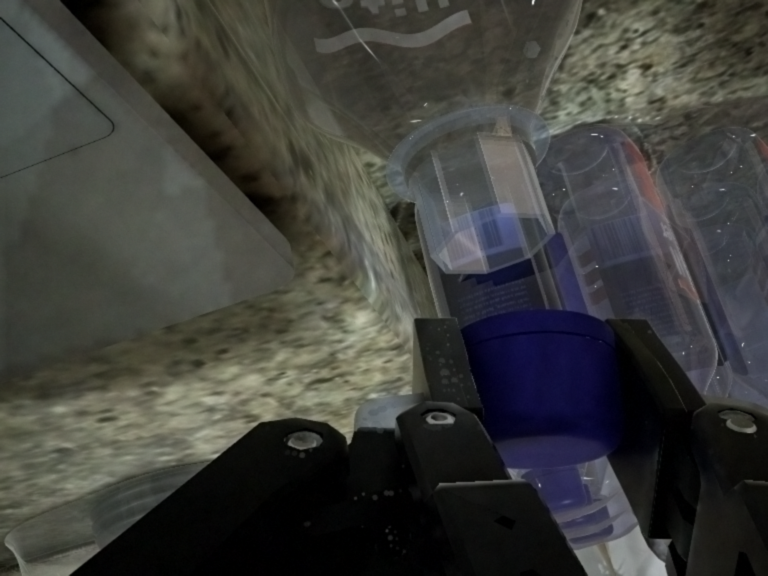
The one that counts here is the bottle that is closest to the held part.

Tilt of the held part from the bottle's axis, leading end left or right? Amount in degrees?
11.2 degrees right
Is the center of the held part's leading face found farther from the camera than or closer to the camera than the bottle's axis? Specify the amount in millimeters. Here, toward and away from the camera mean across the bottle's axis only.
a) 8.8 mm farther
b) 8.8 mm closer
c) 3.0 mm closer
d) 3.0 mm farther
d
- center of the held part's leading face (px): (531, 341)
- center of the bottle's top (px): (493, 245)
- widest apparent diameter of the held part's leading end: 165 px
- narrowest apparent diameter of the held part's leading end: 59 px
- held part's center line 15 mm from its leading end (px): (537, 421)
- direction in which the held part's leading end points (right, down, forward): [-0.01, -0.91, 0.42]
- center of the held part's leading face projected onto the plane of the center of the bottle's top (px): (503, 249)
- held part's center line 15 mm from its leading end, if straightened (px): (554, 419)
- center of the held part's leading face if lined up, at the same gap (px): (520, 338)
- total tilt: 11.5 degrees
